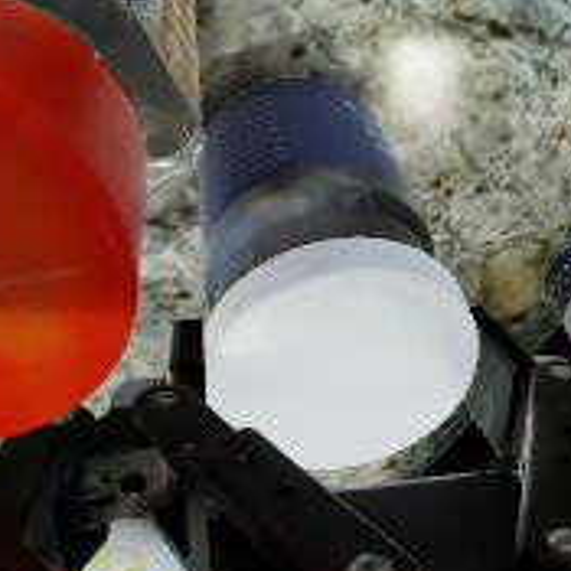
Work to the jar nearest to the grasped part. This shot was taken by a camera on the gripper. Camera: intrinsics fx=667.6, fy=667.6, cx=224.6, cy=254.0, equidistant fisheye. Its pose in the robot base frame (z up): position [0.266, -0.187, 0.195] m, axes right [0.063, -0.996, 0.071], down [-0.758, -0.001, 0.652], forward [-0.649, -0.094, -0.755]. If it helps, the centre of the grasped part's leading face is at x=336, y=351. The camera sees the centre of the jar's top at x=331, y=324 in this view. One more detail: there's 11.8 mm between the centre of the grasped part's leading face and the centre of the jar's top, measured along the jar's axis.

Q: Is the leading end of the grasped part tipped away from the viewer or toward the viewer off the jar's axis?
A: Away

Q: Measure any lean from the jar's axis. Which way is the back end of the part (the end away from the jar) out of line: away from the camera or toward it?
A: Toward it

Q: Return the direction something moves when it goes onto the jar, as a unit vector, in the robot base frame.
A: [0.00, 0.00, -1.00]

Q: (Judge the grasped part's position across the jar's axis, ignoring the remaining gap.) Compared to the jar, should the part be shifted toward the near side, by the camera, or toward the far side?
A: Toward the far side, 3.6 mm.

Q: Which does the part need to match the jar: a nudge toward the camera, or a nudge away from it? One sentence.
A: It needs a nudge away from the camera.

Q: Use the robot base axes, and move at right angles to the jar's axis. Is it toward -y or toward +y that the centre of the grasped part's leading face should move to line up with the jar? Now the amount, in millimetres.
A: 1.6 mm -y

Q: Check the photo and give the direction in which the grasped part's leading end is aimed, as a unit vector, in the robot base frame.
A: [-0.11, -0.04, -0.99]

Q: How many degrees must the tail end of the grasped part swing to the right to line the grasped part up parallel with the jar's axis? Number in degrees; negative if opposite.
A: 0

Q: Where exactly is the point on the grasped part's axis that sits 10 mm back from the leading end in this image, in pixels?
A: x=343, y=380

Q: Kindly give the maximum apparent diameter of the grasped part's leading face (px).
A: 271

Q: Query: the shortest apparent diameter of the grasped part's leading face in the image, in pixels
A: 197

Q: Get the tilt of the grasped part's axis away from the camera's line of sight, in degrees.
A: 44

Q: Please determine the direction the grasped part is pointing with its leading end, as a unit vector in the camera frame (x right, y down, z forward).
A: [-0.03, -0.57, 0.82]

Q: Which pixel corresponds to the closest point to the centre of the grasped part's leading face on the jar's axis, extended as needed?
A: x=340, y=360

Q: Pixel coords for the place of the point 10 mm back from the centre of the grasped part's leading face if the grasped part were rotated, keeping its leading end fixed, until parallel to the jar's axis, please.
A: x=344, y=383

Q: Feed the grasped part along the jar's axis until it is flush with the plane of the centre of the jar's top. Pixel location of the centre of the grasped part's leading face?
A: x=328, y=316
